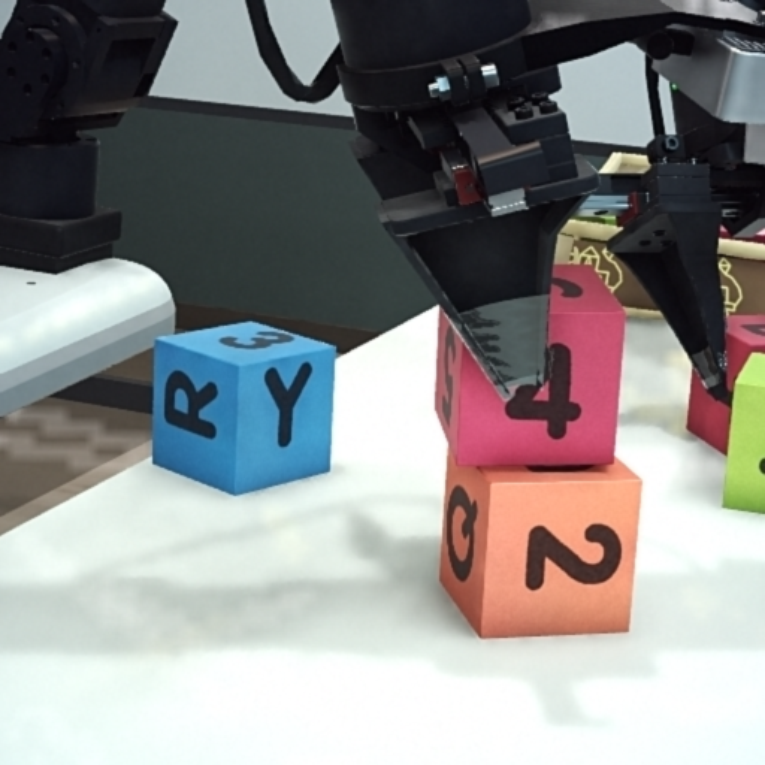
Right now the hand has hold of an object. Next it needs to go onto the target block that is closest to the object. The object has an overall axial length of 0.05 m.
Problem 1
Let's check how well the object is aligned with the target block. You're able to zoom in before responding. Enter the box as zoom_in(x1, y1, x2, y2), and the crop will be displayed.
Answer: zoom_in(330, 290, 710, 670)
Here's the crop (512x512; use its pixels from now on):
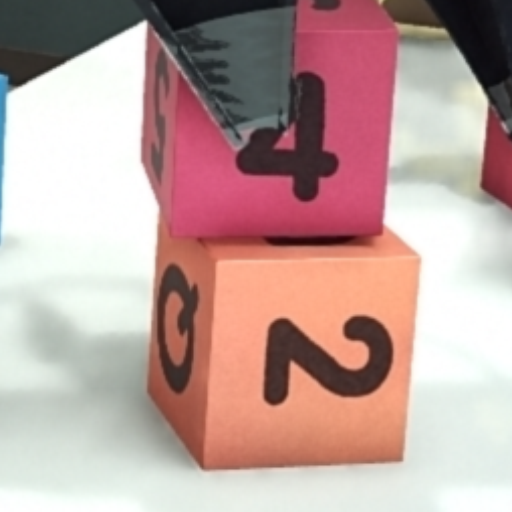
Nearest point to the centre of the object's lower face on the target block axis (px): (288, 209)
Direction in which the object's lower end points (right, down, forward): [-0.03, 0.94, 0.34]
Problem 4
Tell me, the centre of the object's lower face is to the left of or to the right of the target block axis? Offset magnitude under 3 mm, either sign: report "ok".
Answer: Left
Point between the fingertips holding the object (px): (242, 118)
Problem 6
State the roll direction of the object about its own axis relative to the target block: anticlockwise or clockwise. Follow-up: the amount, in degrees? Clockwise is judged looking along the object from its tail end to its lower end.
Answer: Clockwise, 7 degrees
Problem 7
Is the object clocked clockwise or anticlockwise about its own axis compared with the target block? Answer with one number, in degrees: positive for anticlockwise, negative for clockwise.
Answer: -7
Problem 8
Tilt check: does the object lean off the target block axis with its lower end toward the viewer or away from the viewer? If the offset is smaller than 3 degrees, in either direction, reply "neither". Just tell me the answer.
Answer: Away
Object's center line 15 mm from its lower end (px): (261, 138)
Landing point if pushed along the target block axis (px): (256, 213)
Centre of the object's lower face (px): (257, 197)
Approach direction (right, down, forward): [-0.05, 0.96, 0.26]
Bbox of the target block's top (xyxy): [157, 192, 423, 261]
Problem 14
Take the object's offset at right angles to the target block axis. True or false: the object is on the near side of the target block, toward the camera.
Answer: False
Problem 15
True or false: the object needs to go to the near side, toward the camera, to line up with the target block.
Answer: True
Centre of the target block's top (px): (286, 225)
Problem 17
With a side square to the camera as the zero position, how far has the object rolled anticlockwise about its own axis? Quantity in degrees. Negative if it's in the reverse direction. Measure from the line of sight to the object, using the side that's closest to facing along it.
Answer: +12
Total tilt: 5 degrees
